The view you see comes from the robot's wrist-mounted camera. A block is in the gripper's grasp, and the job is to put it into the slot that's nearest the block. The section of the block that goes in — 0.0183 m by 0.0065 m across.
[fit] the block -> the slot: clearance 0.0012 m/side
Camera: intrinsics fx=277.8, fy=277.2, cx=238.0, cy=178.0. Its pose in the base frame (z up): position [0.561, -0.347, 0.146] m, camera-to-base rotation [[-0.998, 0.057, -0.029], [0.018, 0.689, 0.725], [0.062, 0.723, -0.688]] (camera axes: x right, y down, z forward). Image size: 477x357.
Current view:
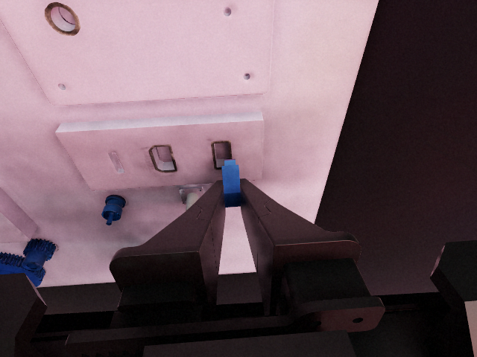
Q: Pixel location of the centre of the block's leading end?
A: (230, 172)
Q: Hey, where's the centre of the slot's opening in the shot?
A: (222, 156)
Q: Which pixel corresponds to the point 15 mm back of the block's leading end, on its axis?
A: (231, 187)
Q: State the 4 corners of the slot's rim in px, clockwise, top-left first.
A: (213, 143), (228, 142), (230, 167), (216, 168)
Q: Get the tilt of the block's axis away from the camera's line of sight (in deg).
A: 34
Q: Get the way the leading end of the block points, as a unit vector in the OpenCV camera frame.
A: [-0.06, -0.58, 0.81]
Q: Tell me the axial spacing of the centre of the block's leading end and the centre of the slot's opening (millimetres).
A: 12
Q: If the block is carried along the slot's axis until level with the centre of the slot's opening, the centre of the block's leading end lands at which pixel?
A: (229, 159)
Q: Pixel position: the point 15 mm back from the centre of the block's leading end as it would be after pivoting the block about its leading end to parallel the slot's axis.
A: (231, 190)
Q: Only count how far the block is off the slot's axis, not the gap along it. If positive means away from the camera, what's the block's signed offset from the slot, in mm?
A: +3 mm
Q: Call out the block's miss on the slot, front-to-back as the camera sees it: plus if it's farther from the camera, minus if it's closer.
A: +3 mm
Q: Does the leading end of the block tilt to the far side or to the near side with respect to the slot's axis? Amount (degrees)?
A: 11° to the far side
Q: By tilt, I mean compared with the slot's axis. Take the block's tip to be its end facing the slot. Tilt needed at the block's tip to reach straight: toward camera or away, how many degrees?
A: Toward, 11°
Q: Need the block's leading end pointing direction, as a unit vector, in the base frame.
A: [0.01, 0.19, -0.98]
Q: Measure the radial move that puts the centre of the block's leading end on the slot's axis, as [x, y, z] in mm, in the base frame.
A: [4.7, -2.8, 0.0]
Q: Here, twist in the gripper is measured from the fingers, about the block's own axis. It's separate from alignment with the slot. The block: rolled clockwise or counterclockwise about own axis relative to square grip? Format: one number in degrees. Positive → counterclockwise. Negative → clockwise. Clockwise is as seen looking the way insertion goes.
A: 1
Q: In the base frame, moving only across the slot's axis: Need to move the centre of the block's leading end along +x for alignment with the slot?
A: yes
